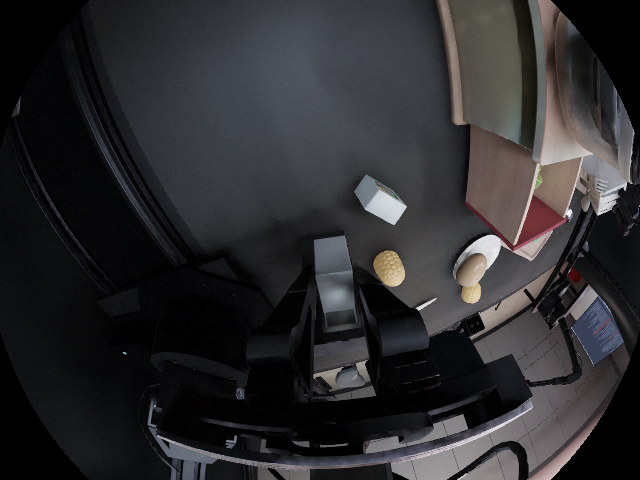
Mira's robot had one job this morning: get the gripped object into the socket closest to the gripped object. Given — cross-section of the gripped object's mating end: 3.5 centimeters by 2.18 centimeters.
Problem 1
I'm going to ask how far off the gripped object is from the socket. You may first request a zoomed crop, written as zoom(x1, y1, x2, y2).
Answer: zoom(280, 210, 410, 340)
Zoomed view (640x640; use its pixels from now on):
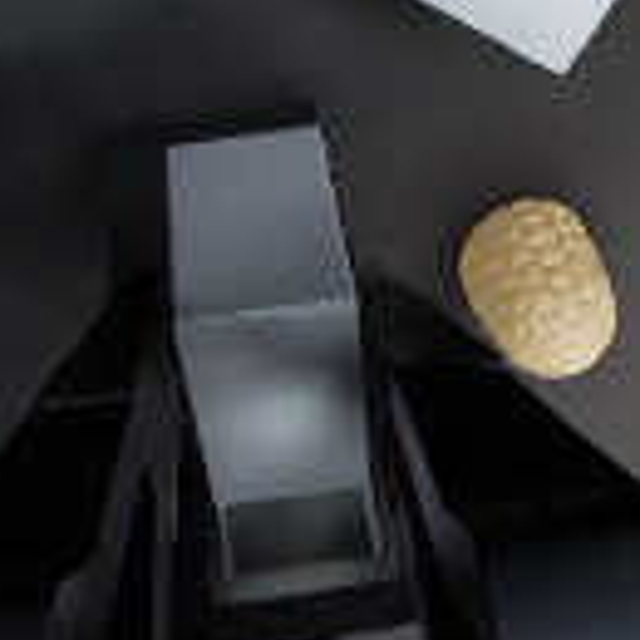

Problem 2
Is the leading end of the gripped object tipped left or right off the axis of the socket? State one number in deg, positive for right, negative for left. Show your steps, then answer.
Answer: Leading end at (280, 403)
30 mm back along its center line: (257, 251)
If it were straight, that would be at (260, 256)
The difference has a component of 1.8 px left
At about 7.96 px/mm, that's 1.8 / 7.96 = 0.2 mm
Its tail end leans asin(0.2 / 30) = 0° that way
Final answer: 0

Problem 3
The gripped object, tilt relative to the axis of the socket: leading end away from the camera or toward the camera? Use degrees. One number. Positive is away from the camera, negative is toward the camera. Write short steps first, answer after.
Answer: If it were straight, the gripped object would be seen about 38° from end-on
It's seen about 40° from end-on
Its tail end leans 40 - 38 = 2° away from the camera, so its leading end points toward the camera
Final answer: -2

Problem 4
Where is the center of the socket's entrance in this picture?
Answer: (289, 465)

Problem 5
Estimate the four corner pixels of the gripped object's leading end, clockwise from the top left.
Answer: (202, 327), (335, 308), (369, 489), (215, 511)

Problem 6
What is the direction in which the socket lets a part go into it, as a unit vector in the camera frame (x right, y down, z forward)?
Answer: [0.14, 0.78, 0.62]

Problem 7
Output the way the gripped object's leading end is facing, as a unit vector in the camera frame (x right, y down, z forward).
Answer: [0.14, 0.79, 0.59]

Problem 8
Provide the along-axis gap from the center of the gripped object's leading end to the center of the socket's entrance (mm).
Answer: 13.7 mm

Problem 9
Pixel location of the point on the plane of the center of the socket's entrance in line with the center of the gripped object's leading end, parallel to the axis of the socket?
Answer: (287, 457)

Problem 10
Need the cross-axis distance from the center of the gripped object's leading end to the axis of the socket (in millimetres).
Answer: 1.6 mm
